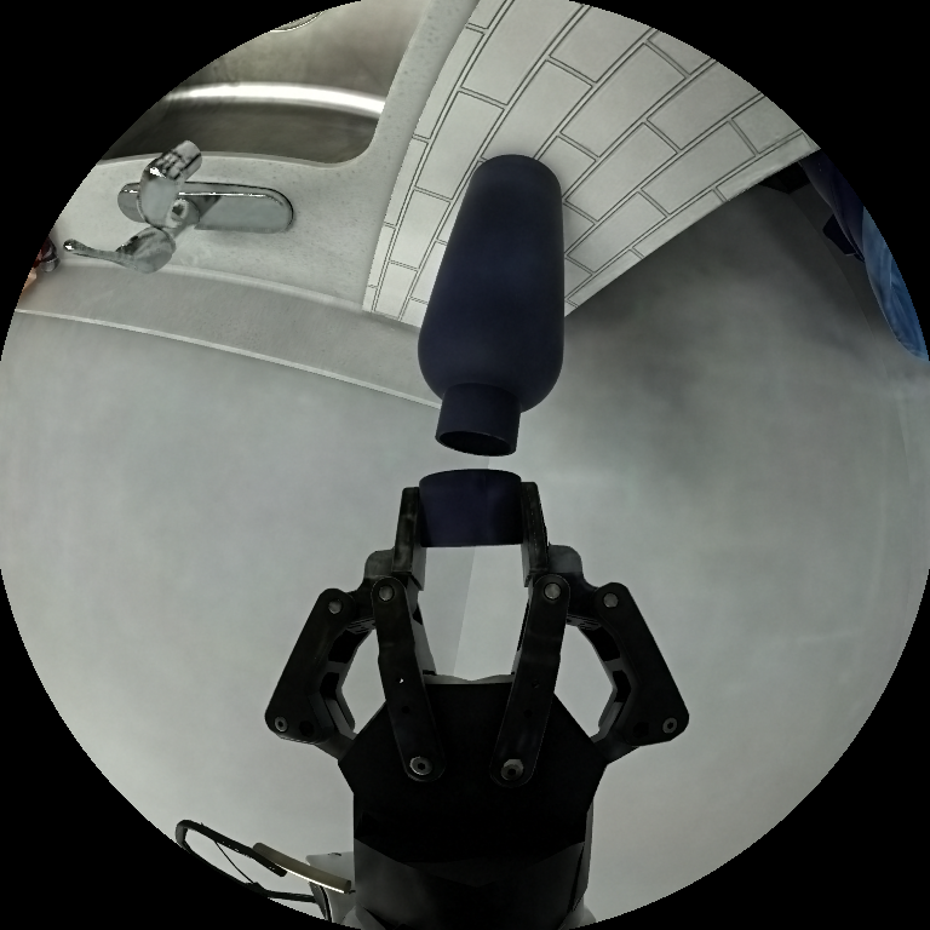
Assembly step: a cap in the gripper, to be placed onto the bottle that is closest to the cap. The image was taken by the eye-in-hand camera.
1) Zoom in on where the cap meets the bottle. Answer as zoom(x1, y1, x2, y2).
zoom(390, 380, 580, 570)
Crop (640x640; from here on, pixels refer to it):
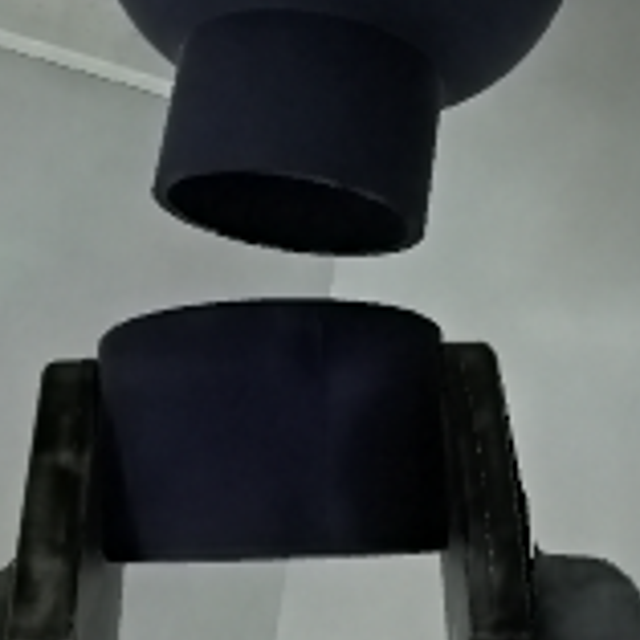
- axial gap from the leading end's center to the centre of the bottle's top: 17.4 mm
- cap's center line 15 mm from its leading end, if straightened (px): [250, 457]
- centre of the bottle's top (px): [287, 216]
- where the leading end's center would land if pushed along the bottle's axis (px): [291, 204]
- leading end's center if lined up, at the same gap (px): [266, 344]
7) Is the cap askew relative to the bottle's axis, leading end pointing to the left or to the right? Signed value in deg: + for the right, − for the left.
-11.0
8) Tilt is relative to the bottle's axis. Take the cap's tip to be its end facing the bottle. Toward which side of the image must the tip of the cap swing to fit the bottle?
Right
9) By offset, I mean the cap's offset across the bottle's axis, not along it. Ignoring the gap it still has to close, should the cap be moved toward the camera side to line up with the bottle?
No
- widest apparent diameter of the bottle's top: 276 px
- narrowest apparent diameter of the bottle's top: 79 px
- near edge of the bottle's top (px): [294, 172]
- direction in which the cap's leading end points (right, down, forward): [-0.03, -0.97, 0.26]
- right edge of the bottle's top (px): [424, 238]
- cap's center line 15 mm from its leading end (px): [274, 458]
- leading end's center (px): [270, 337]
